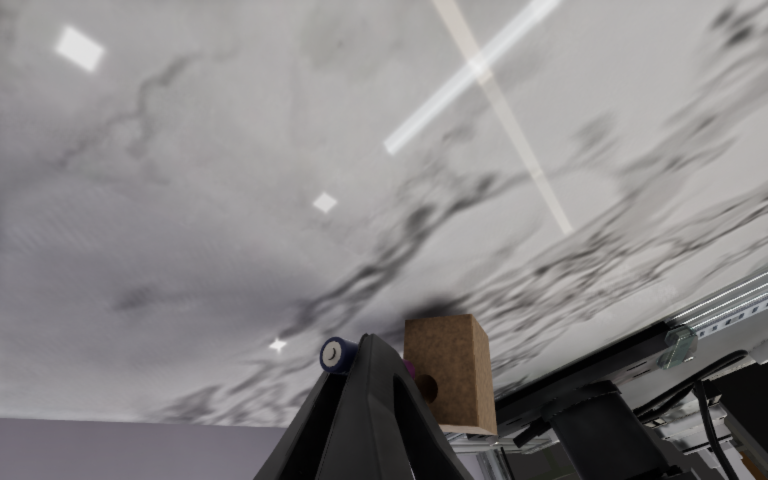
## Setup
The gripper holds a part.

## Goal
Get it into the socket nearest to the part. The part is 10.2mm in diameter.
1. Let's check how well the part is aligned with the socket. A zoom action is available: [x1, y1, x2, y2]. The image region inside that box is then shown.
[360, 340, 460, 440]
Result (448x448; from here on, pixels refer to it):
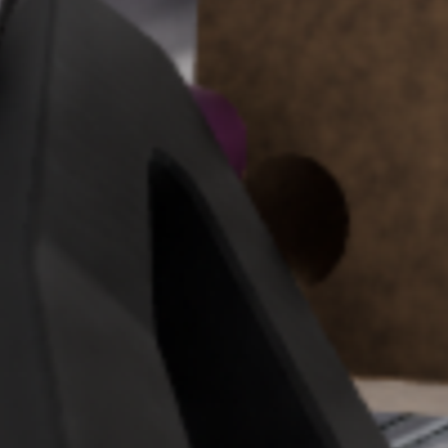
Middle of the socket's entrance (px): (287, 221)
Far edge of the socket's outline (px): (234, 192)
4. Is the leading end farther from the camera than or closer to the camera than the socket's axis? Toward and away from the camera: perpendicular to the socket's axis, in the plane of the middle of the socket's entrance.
Farther
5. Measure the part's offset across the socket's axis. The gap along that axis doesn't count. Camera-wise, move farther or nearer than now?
Nearer
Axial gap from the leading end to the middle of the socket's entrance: 2.7 mm
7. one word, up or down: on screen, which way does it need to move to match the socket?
down
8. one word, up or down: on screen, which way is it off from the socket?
up
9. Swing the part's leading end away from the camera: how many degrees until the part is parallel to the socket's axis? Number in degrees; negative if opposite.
3
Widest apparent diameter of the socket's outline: 140 px
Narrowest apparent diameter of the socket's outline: 120 px
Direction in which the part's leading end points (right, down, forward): [0.54, 0.44, 0.72]
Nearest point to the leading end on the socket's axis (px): (275, 215)
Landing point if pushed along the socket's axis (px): (213, 158)
